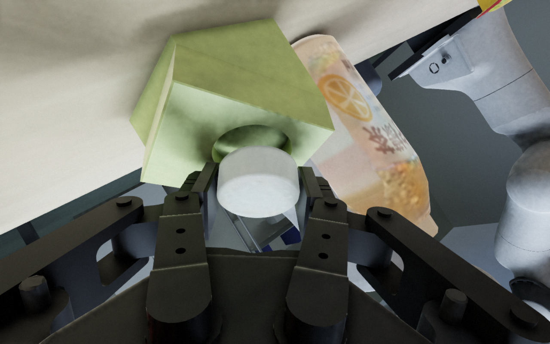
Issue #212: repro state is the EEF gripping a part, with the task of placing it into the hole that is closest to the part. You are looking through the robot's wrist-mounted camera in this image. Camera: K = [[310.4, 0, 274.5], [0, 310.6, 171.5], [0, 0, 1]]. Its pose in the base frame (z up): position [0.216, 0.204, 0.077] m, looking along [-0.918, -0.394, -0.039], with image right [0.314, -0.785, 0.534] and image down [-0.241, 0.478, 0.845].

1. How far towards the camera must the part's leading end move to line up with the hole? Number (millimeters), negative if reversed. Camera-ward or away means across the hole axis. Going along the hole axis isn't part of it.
4

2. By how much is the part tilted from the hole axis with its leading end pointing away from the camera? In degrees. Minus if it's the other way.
1

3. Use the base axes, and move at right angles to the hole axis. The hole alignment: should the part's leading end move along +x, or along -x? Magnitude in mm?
3 mm +x

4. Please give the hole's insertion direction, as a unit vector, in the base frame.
[-0.38, -0.52, -0.77]

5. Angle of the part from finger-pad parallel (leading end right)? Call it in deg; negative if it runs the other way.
-3

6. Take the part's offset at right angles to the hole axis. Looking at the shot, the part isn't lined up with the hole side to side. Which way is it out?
Right

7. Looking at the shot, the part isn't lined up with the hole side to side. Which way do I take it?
Left

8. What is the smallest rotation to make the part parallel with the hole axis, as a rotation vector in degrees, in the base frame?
[4, 0, -2]

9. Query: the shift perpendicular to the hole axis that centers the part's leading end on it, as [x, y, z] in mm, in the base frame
[2.8, 1.8, -2.6]

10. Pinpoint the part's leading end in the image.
[258, 170]

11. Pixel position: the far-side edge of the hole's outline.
[255, 176]

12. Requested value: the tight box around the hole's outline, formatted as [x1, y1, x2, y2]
[211, 124, 291, 176]

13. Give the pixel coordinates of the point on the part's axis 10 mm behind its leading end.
[258, 187]

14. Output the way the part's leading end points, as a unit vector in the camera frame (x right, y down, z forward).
[-0.04, -0.80, 0.59]

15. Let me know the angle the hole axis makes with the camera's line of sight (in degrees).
51

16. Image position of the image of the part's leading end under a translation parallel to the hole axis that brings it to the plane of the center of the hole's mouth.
[256, 157]

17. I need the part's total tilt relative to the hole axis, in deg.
5
